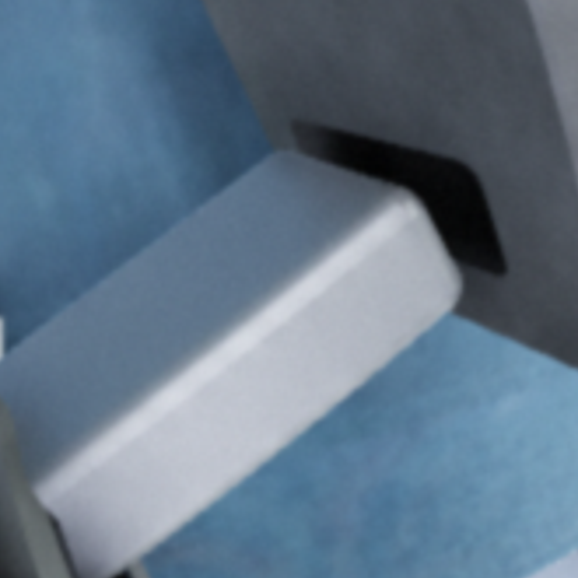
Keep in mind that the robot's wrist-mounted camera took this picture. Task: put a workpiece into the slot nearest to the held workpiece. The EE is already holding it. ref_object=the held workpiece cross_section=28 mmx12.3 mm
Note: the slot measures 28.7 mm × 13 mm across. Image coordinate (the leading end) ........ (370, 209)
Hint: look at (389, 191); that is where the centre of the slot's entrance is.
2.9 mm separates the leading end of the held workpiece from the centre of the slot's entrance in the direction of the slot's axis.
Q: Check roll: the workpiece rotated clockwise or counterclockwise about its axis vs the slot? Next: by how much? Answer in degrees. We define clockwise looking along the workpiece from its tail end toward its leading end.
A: 7° counterclockwise
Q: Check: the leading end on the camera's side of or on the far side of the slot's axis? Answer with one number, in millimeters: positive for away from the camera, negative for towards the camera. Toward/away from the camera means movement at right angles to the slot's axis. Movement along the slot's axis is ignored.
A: -0.1
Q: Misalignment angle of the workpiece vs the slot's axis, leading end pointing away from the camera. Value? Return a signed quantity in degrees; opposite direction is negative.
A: -8
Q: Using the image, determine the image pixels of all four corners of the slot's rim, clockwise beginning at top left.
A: (285, 116), (474, 164), (511, 281), (327, 211)
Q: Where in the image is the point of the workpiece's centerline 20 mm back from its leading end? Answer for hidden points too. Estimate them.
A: (207, 336)
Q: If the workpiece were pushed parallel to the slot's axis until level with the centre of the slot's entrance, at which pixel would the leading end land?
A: (390, 192)
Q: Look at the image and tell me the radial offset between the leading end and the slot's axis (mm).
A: 0.2
